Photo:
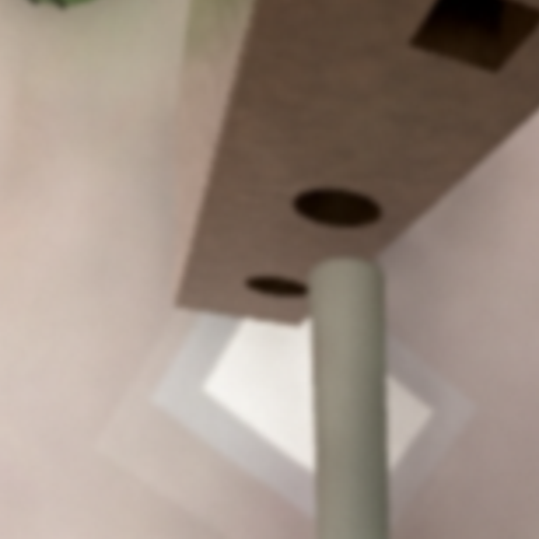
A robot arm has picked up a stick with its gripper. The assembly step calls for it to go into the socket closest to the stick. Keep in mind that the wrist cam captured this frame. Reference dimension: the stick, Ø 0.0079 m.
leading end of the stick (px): (346, 272)
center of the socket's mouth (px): (337, 209)
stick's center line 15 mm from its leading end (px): (350, 420)
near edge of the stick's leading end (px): (347, 254)

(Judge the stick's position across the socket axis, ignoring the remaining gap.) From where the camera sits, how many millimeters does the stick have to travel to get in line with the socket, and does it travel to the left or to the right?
1 mm, to the left

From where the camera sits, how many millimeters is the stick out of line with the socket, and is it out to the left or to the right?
1 mm, to the right

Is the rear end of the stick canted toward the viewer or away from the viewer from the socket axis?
toward

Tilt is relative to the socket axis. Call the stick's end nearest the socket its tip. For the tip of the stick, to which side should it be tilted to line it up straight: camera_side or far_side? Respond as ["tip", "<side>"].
["tip", "camera_side"]

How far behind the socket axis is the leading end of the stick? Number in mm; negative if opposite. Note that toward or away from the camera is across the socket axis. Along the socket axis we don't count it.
-4

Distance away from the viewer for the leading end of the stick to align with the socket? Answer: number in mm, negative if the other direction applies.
4
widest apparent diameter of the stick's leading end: 76 px
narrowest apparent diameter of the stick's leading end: 34 px
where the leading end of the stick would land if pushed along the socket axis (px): (351, 193)
